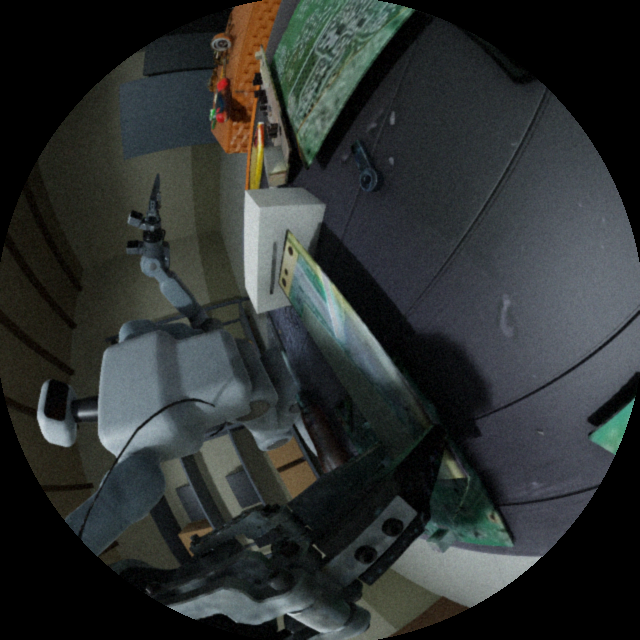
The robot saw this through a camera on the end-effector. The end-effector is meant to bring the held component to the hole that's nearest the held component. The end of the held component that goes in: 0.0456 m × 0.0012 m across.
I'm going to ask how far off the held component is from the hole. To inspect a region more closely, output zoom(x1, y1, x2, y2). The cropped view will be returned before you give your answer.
zoom(130, 180, 520, 570)
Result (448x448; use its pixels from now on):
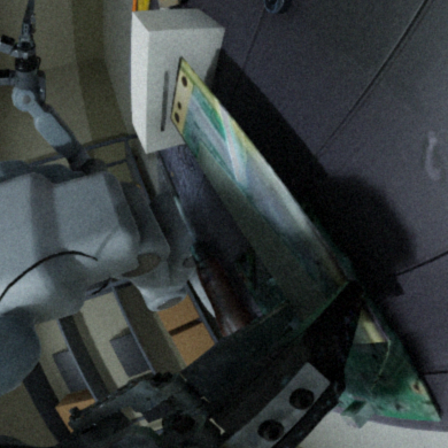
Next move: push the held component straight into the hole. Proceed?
Not yet. Tilt the held component's back end 6° toward the viewer, pivoting on its leading end. Shift the held component 9 mm to the left and 14 mm away from the viewer. Then slide it straight in.
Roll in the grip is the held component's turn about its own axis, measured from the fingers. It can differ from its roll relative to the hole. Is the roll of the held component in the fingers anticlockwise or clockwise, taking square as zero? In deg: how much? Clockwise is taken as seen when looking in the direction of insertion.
Anticlockwise, 1°
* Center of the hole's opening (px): [164, 103]
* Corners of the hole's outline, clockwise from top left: [164, 71], [170, 70], [165, 130], [160, 131]
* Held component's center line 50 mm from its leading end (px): [222, 157]
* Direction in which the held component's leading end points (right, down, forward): [-0.52, -0.76, 0.40]
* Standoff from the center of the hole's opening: 10 mm
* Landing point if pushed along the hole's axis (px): [168, 80]
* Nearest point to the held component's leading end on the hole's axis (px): [170, 113]
